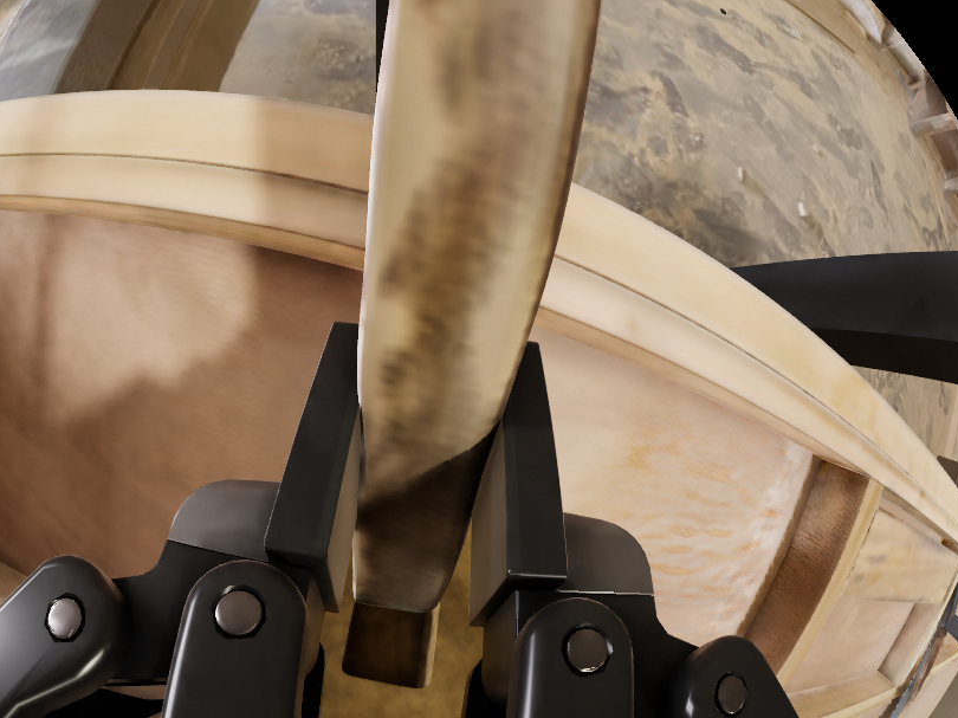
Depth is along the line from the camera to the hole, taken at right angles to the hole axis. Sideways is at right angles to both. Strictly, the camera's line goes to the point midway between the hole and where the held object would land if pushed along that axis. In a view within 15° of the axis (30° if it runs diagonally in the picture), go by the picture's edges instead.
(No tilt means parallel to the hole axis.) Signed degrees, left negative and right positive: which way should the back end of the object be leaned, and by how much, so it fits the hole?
+9°

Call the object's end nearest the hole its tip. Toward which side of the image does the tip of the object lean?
Right

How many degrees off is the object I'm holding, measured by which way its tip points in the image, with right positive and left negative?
9°

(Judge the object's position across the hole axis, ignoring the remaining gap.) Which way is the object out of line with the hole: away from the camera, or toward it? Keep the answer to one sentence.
It is out of line away from the camera.

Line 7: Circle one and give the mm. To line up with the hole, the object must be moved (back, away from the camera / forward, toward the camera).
Forward, toward the camera, 10.4 mm

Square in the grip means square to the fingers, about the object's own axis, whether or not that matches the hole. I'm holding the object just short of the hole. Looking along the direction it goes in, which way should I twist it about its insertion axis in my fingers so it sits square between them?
Counterclockwise

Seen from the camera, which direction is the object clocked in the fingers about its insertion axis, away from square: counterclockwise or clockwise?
clockwise

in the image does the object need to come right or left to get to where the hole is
right
